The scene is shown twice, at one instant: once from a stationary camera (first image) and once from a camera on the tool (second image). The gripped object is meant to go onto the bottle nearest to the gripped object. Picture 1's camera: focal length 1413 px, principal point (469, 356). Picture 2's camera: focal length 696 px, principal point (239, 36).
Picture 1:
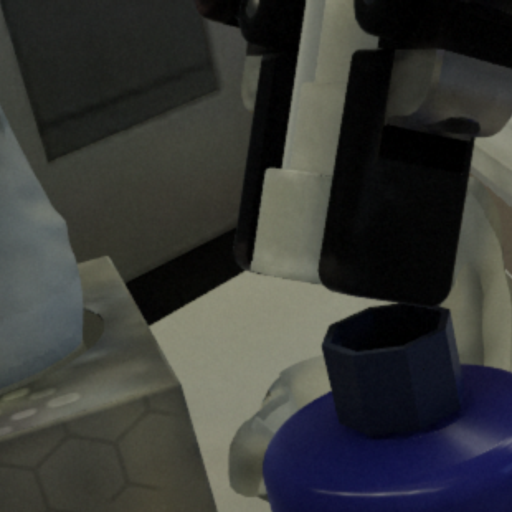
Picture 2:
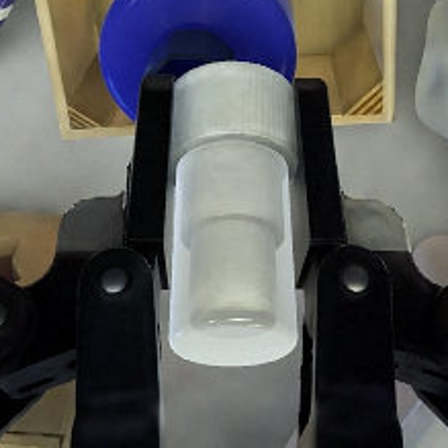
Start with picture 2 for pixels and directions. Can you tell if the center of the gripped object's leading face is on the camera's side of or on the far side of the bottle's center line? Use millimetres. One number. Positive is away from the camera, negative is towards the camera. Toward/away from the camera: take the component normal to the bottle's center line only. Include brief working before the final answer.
Picture 2: leading end at (231, 101), bottle at (188, 95)
Picture 1: leading end at (333, 282), bottle at (385, 326)
Let g be the gap along the axis, d the offset away from picture 2's camera, and s the offset to the right in picture 2
s ≈ 9.7 mm
In picture 2 it looks -0.7 mm out along the axis: 0.47 g + 0.88 d - 0.06 s = -0.7
In picture 1 it looks 9.0 mm out along the axis: 0.93 g + 0.13 d + 0.33 s = 9.0
Solving: g = 6.8 mm, d = -3.7 mm
So: -3.7
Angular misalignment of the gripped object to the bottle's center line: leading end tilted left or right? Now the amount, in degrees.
Left, 7°
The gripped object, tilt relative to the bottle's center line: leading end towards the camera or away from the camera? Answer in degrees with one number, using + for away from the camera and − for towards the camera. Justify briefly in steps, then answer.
If it were straight, the gripped object would be seen about 28° from end-on
It's seen about 53° from end-on
Its tail end leans 53 - 28 = 25° away from the camera, so its leading end points towards the camera
So: -25
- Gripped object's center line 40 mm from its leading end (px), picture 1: (368, 42)
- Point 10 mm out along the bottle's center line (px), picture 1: (373, 270)
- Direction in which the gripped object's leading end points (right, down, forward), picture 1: [-0.15, 0.98, 0.09]
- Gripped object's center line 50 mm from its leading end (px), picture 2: (233, 341)
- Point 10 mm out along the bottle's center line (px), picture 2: (183, 116)
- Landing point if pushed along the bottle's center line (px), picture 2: (233, 87)
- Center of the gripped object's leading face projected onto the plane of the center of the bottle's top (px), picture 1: (341, 319)
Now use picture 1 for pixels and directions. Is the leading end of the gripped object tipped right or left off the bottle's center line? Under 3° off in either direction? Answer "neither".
Left
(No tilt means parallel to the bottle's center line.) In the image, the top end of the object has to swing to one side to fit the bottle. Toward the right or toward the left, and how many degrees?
Toward the left, 21°
